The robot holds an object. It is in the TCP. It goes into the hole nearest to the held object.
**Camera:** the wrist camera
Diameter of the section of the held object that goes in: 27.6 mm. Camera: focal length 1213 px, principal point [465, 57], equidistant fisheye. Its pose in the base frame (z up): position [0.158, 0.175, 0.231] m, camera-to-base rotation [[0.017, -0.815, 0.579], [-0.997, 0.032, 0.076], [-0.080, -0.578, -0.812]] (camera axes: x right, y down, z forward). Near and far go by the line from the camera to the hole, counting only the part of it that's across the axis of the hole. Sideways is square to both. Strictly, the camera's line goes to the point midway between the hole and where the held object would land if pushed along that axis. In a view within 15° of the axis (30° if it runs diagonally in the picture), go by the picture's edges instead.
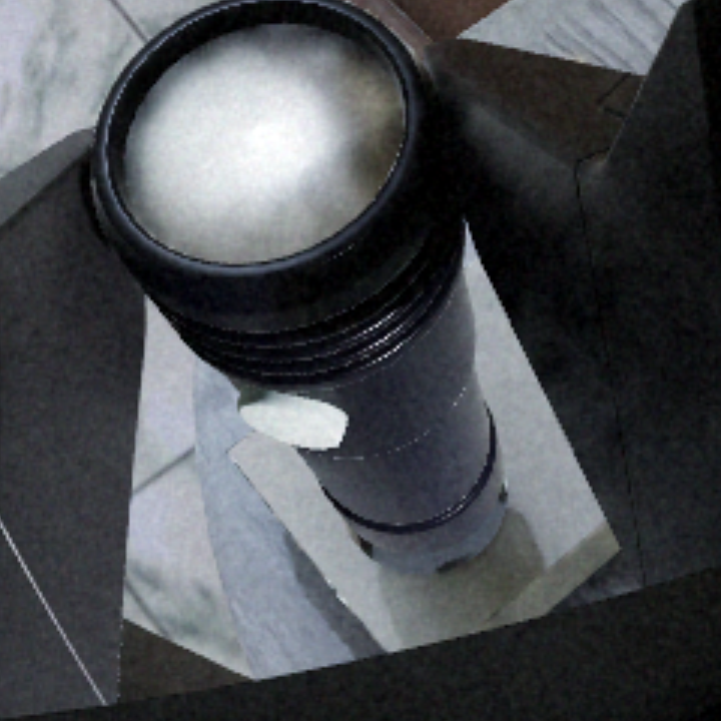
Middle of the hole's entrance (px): [422, 493]
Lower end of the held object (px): [417, 472]
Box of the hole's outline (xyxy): [339, 414, 507, 575]
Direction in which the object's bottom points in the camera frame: [0.09, 0.58, 0.81]
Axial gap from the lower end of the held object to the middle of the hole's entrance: 21 mm
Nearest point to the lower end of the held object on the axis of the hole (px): [408, 460]
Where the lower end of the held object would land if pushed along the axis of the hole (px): [430, 503]
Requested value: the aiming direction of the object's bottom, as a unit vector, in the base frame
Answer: [0.00, -0.01, -1.00]
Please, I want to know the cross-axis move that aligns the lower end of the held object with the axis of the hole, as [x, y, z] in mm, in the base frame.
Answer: [1.9, 1.5, 0.0]
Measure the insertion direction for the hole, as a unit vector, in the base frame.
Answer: [0.00, 0.00, -1.00]
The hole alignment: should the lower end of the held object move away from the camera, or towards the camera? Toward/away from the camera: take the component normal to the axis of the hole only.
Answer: Away
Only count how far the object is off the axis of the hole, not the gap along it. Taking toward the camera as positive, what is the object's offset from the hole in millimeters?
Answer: 2 mm
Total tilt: 1°
